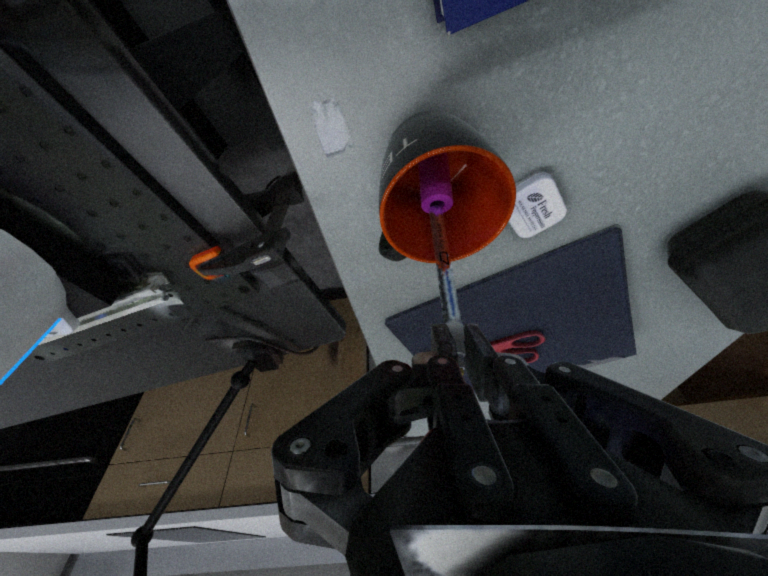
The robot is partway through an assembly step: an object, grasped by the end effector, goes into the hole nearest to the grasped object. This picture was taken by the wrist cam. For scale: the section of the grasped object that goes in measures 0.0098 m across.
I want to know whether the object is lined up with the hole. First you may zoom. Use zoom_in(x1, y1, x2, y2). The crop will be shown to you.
zoom_in(370, 180, 470, 280)
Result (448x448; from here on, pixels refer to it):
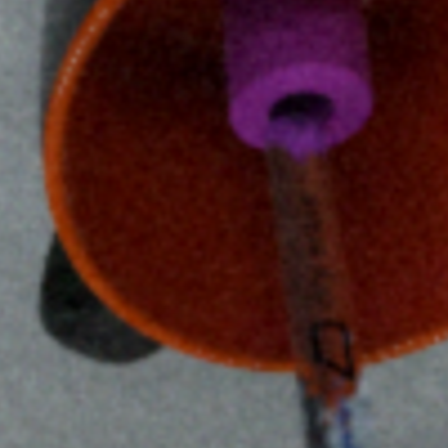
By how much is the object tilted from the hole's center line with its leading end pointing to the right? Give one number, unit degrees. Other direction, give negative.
-2
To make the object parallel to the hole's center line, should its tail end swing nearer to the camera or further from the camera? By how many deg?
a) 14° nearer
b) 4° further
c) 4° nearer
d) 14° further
d
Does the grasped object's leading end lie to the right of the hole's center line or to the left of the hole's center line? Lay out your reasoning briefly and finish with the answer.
Leading end at (293, 133), hole at (301, 112)
Gap along the axis ≈ 2.3 mm
Pushed straight in, it lands at (292, 121)
Its miss has a component of 10.1 px to the left
Scale that way ≈ 6.15 px/mm
Offset = 10.1 / 6.15 = 1.6 mm
=> Left
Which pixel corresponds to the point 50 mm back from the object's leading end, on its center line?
(327, 360)
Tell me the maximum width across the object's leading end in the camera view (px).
60 px
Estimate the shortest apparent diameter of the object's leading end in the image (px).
46 px
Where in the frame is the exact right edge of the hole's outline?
(334, 107)
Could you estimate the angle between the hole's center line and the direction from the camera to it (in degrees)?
54°
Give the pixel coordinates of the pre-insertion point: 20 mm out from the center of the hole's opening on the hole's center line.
(311, 216)
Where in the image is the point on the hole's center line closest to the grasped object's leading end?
(302, 123)
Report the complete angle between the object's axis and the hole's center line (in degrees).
15°
